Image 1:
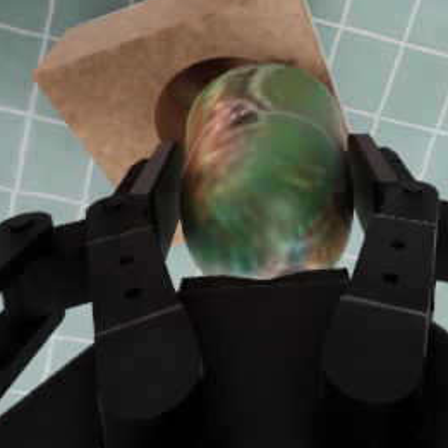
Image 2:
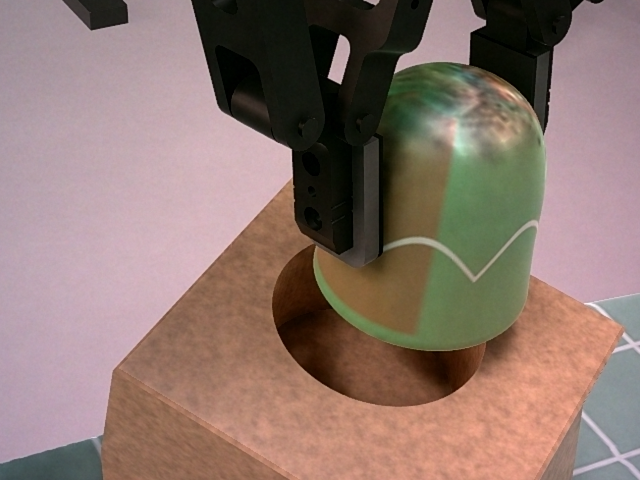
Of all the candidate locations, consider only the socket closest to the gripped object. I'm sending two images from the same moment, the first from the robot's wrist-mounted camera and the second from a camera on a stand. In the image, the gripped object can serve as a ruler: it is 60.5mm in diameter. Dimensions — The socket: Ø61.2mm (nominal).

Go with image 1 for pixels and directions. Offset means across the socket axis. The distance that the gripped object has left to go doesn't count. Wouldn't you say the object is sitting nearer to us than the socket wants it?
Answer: Yes
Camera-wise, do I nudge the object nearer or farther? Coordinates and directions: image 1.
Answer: farther
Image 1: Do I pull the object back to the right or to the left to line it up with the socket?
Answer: left
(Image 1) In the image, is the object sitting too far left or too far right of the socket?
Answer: Right
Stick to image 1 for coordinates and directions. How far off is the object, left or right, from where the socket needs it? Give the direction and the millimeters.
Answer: 14 mm right
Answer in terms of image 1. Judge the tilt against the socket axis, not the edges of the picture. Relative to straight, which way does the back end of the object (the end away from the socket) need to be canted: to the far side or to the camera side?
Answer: Far side
